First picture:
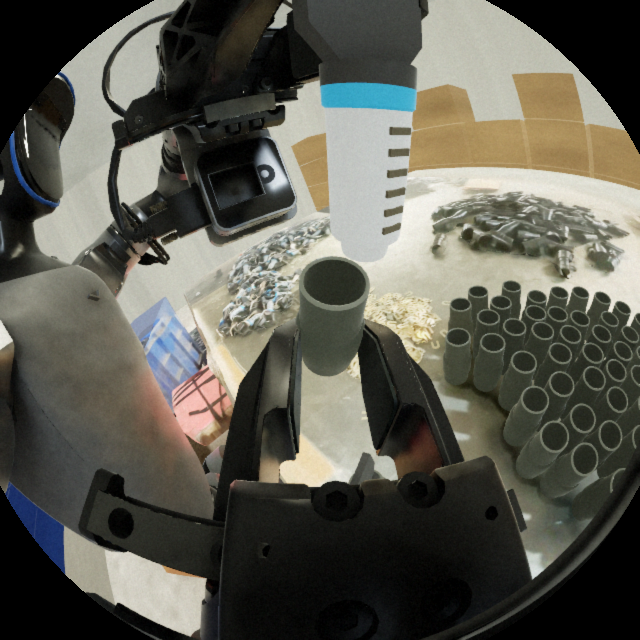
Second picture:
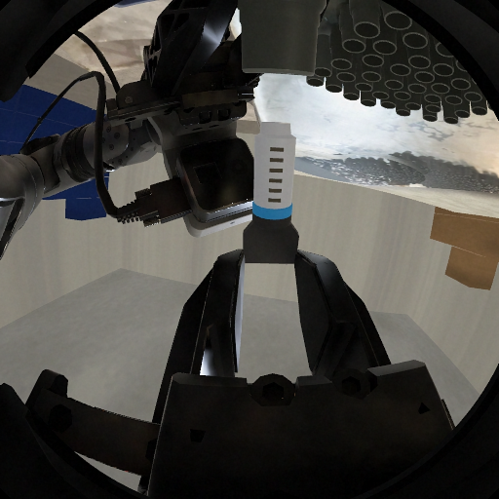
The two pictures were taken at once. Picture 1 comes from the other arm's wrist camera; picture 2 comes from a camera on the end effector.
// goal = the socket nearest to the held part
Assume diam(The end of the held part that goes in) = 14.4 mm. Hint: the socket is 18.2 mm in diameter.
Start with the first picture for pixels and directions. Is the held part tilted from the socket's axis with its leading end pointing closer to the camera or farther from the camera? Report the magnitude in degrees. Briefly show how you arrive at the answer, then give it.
If it were straight, the held part would be seen about 51° from end-on
It's seen about 57° from end-on
Its back end leans 57 - 51 = 6° farther from the camera, so its leading end points closer to the camera
Answer: closer, 6°
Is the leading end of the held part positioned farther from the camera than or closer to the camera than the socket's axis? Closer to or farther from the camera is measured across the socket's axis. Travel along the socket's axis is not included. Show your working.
The first picture: leading end at [364, 249], socket at [335, 279]
The second picture: leading end at [275, 122], socket at [278, 73]
Let g be the gap along the axis, d the offset away from the first picture's camera, and s the offset to the right in the first picture
s ≈ 6.0 mm
In the first picture it looks 7.5 mm out along the axis: 0.68 g + 0.73 d - 0.05 s = 7.5
In the second picture it looks 17.7 mm out along the axis: 1.0 g - 0.01 d + 0.01 s = 17.7
Solving: g = 17.6 mm, d = -5.7 mm
Answer: closer
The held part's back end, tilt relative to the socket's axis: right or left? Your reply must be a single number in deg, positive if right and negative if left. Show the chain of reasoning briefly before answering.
Leading end at [364, 249]
30 mm back along its center line: [368, 107]
If it were straight, that would be at [389, 111]
The difference has a component of 20.3 px left
At about 6.27 px/mm, that's 20.3 / 6.27 = 3.2 mm
Its back end leans asin(3.2 / 30) = 6° that way, so its leading end points right
Answer: -6
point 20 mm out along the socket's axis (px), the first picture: [341, 221]
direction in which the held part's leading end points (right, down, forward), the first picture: [0.06, 0.65, 0.76]
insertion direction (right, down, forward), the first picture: [-0.03, 0.55, 0.84]
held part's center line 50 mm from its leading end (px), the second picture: [270, 245]
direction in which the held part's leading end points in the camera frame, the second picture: [0.00, -0.84, -0.55]
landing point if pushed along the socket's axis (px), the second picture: [277, 73]
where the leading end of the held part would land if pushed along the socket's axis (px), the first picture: [353, 297]
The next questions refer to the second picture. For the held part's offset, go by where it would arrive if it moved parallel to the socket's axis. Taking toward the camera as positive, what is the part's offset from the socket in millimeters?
-8.3 mm
